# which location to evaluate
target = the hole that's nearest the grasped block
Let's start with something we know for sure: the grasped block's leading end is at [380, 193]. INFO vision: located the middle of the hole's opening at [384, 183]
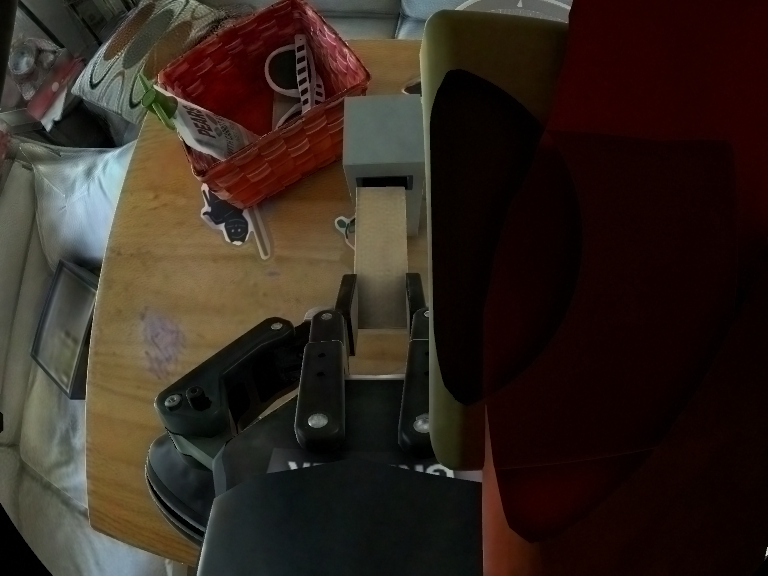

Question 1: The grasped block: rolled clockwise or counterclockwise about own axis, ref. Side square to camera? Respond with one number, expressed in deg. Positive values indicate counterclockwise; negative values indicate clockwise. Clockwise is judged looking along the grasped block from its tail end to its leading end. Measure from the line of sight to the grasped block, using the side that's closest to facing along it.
+1

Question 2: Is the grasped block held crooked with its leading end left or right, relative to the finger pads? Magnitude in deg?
0°

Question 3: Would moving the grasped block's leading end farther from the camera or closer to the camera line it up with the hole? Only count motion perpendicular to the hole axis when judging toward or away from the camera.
farther

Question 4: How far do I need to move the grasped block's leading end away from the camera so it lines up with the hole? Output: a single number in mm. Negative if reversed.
+6.2

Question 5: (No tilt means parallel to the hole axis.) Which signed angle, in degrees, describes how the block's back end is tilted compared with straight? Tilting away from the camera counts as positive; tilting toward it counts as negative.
-4°

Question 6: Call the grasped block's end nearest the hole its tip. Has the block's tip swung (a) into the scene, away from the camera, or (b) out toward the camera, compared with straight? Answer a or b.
a

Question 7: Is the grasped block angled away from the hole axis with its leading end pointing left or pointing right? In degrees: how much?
right, 1°

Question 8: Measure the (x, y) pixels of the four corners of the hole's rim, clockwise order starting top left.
[360, 178], [408, 176], [407, 189], [362, 190]

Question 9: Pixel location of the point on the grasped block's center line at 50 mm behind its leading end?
[381, 282]

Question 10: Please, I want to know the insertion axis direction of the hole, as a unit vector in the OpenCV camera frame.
[-0.03, -0.97, 0.23]

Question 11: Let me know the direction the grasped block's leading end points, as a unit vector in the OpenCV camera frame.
[-0.01, -0.95, 0.30]

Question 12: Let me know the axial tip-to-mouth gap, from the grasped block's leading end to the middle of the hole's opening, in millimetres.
9.1 mm

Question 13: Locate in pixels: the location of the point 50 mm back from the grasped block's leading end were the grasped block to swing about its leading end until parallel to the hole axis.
[383, 284]

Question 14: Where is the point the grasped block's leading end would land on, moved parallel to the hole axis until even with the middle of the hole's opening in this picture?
[380, 178]
